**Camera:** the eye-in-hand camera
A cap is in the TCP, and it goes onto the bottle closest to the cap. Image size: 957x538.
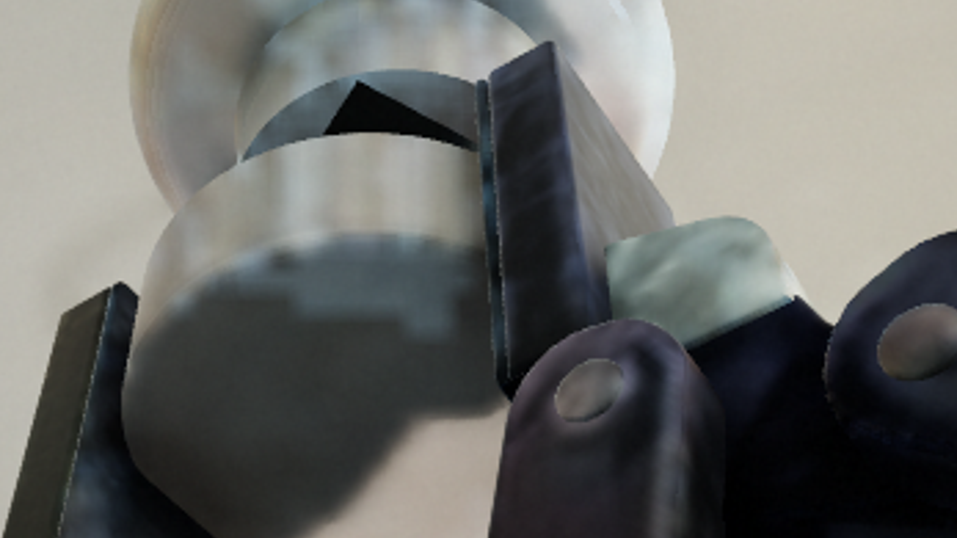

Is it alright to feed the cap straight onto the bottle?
Not yet. Swing the cap's tail end 4.8° closer to the camera, pivoting on its leading end. Shift the cap 0.2 cm right and 0.4 cm closer to the camera. Then push it straight on.
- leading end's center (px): (372, 323)
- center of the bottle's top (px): (401, 223)
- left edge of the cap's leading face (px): (140, 321)
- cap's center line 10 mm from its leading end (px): (372, 404)
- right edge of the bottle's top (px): (574, 228)
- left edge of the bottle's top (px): (226, 218)
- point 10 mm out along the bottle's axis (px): (401, 287)
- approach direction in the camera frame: [-0.04, -0.56, 0.82]
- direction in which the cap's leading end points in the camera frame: [-0.05, -0.63, 0.77]
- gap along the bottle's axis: 1.0 cm
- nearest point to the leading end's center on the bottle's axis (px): (400, 288)
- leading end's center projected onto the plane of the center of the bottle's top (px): (374, 257)
